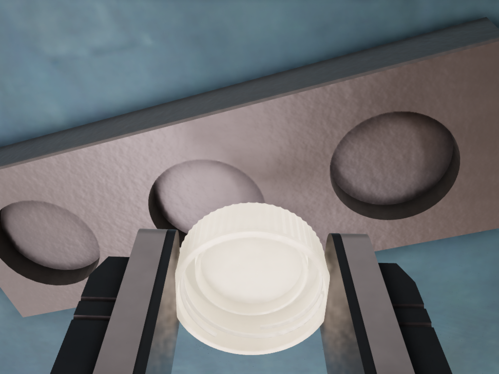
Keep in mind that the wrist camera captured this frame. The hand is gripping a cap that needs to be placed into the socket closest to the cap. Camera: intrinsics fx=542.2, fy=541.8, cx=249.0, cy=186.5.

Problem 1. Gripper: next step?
Tilt the cap's back end 3.1 deg left and 3.9 deg to the far side, pivoting on its leading end. Shift the cap 11.6 mm left and 10.4 mm to the far side. Then slide it straight in.
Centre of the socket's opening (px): (206, 210)
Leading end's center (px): (251, 261)
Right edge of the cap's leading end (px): (322, 269)
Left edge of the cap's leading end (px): (179, 252)
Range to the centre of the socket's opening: 13.9 cm
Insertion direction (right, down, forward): [0.06, -0.55, 0.83]

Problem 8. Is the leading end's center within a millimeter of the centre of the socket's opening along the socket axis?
No
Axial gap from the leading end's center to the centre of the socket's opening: 28.5 mm
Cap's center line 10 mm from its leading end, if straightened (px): (248, 297)
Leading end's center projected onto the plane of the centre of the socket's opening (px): (258, 183)
